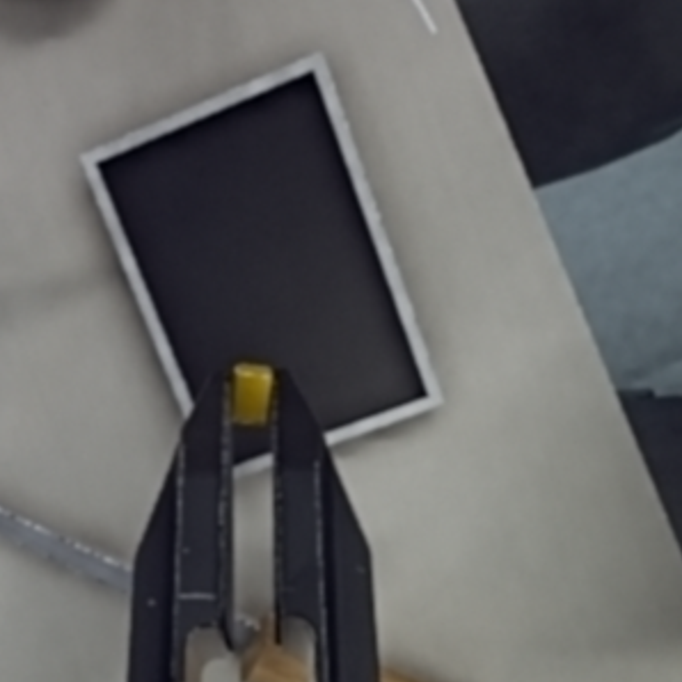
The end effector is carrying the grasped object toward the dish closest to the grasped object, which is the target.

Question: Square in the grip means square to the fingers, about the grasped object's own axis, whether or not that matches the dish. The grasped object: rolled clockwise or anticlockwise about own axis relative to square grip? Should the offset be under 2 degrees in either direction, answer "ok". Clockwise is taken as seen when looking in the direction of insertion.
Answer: clockwise
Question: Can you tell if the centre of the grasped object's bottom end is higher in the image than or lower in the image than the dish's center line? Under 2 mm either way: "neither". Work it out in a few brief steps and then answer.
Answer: Leading end at (251, 390), dish at (264, 281)
Gap along the axis ≈ 32.1 mm
Pushed straight in, it lands at (251, 367)
Its miss has a component of 85.7 px toward the bottom of the picture
Scale that way ≈ 3.9 px/mm
Offset = 85.7 / 3.9 = 22.0 mm
Answer: lower
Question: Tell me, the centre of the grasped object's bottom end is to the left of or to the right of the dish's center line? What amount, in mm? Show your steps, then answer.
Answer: Leading end at (251, 390), dish at (264, 281)
Gap along the axis ≈ 32.1 mm
Pushed straight in, it lands at (251, 367)
Its miss has a component of 11.5 px to the left
Scale that way ≈ 3.92 px/mm
Offset = 11.5 / 3.92 = 2.9 mm
Answer: 2.9 mm left
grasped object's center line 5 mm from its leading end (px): (251, 395)
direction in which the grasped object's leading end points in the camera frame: [0.08, -0.19, 0.98]
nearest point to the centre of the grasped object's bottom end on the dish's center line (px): (267, 286)
